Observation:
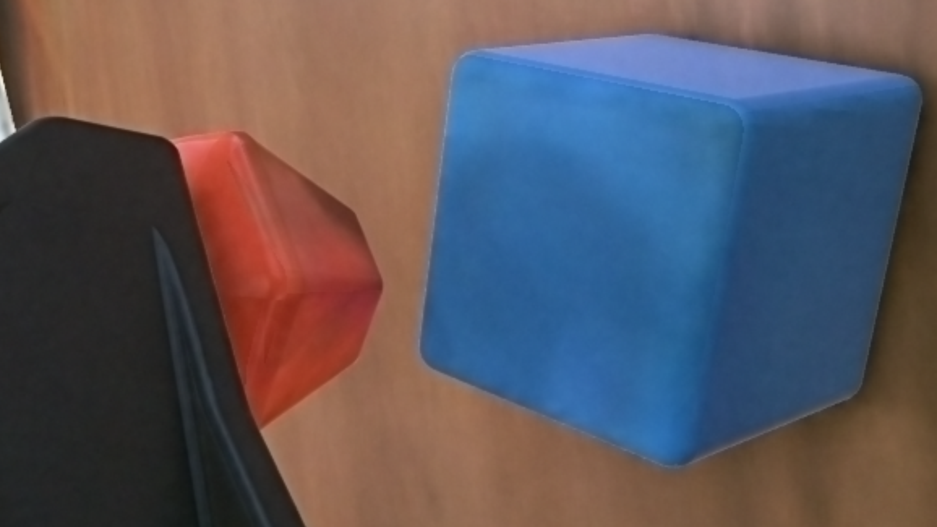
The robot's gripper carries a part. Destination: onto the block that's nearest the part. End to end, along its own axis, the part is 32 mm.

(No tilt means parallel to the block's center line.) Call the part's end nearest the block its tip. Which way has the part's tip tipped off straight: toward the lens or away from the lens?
Toward the lens, by 6°.

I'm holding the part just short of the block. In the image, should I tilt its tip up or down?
Up

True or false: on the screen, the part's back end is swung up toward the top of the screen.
True

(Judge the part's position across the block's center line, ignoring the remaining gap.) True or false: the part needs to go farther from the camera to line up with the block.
False

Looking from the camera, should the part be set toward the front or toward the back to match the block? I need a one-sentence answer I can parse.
It should be set toward the front.
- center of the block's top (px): (557, 251)
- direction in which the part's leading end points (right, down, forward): [0.87, 0.04, 0.49]
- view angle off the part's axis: 52 deg
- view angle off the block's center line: 37 deg
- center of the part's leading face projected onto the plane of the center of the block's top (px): (394, 272)
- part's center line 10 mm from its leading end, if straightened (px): (250, 304)
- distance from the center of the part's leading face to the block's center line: 1.9 cm
